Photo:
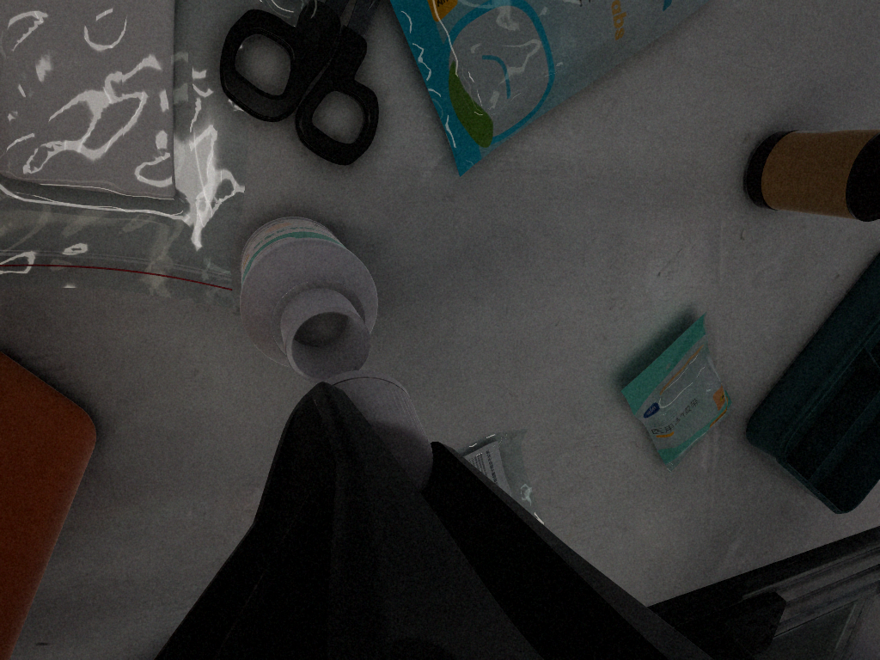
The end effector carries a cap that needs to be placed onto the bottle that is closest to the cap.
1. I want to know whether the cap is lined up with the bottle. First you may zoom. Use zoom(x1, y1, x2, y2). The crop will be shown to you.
zoom(210, 220, 460, 470)
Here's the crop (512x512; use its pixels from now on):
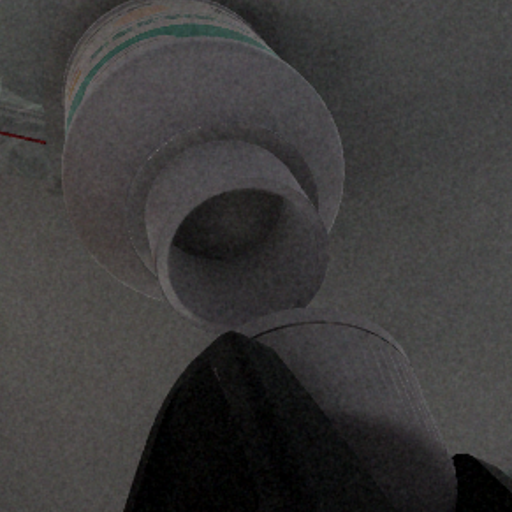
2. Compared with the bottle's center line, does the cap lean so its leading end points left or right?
Right
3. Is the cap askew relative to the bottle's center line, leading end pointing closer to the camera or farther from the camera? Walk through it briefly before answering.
Leading end at (299, 409)
10 mm back along its center line: (315, 462)
If it were straight, that would be at (318, 454)
The difference has a component of 6.2 px farther from the camera
At about 7.57 px/mm, that's 6.2 / 7.57 = 0.8 mm
Its rear end leans asin(0.8 / 10) = 5° that way, so its leading end points closer to the camera
Answer: Closer
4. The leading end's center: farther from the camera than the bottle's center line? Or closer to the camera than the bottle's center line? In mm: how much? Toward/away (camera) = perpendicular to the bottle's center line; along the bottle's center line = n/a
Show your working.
Leading end at (299, 409), bottle at (245, 259)
Gap along the axis ≈ 22.1 mm
Pushed straight on, it lands at (266, 330)
Its miss has a component of 74.2 px farther from the camera
Scale that way ≈ 6.7 px/mm
Offset = 74.2 / 6.7 = 11.1 mm
Answer: Farther, 11.1 mm
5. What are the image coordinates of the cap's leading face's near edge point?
(259, 316)
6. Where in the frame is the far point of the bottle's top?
(275, 330)
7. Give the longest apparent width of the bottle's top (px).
177 px
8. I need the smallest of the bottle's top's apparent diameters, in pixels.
158 px
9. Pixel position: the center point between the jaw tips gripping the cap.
(399, 392)
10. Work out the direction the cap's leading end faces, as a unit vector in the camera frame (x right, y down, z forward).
[-0.31, -0.43, 0.85]
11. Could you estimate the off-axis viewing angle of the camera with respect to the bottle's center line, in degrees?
23°
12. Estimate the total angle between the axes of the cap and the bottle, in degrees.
6°
